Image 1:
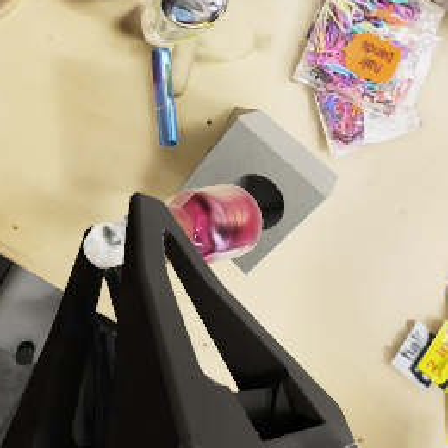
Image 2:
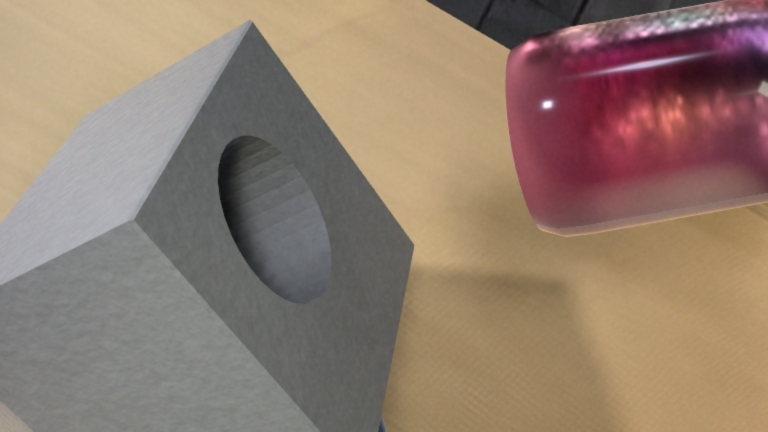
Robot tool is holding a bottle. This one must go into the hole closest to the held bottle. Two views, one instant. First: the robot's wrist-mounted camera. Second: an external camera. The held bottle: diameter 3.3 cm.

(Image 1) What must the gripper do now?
Swing the bottle's back end 9° right and 11° toward the bottom of the picture, pivoting on its leading end. Shift the bottle 5.5 mm left and 9.0 mm toward the bottom of the picture. Then slide it straight in.
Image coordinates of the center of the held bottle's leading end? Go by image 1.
[234, 218]
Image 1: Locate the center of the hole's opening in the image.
[255, 202]
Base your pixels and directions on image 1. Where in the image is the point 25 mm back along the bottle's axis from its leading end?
[206, 224]
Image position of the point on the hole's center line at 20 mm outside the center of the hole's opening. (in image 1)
[245, 212]
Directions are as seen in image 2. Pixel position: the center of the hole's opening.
[278, 218]
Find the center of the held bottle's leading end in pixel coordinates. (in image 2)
[526, 140]
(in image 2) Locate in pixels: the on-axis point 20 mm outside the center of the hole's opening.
[363, 178]
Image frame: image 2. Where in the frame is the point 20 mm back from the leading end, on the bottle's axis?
[651, 118]
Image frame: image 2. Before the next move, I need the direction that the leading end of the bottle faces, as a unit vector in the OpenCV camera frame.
[-0.93, 0.15, 0.34]
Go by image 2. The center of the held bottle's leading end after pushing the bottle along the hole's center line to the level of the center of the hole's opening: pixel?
[269, 255]
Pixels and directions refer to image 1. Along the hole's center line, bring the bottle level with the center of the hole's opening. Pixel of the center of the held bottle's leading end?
[264, 189]
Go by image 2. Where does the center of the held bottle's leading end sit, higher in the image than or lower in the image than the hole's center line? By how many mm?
5.7 mm lower
